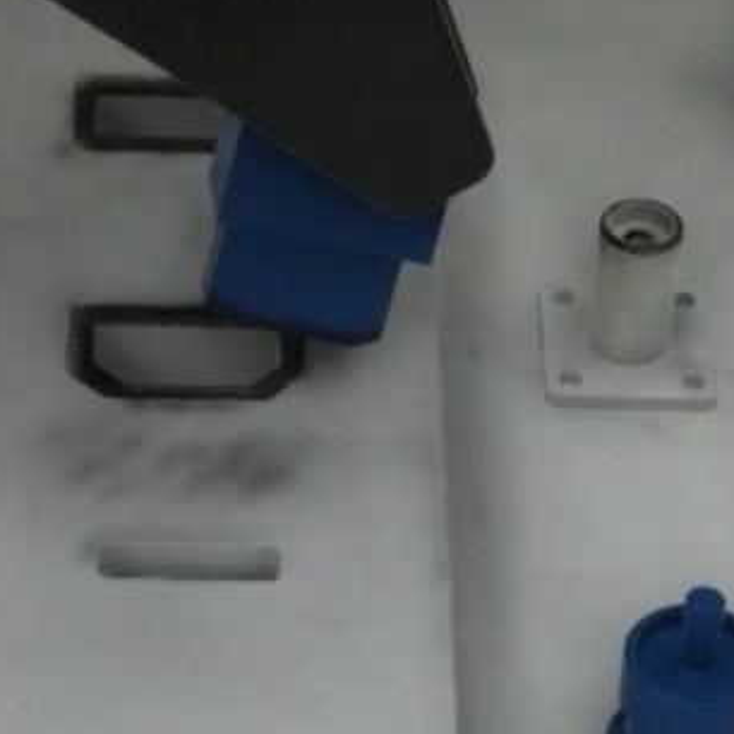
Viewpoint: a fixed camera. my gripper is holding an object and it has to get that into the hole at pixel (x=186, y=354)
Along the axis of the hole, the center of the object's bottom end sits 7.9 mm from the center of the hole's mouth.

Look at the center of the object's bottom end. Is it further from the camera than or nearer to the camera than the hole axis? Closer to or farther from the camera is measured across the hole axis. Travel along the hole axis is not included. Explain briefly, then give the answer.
Lower end at (291, 317), hole at (186, 354)
Gap along the axis ≈ 7.9 mm
Pushed straight in, it lands at (288, 378)
Its miss has a component of 19.4 px nearer to the camera
Scale that way ≈ 6.87 px/mm
Offset = 19.4 / 6.87 = 2.8 mm
So: nearer
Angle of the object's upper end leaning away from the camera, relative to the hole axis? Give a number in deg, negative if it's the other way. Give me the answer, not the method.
19
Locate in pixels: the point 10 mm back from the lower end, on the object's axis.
(317, 224)
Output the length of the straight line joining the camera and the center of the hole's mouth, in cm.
42.6 cm
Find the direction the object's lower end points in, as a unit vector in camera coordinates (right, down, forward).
[-0.25, 0.87, 0.42]
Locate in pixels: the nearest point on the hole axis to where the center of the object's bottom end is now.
(188, 294)
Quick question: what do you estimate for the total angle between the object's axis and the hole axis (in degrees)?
22
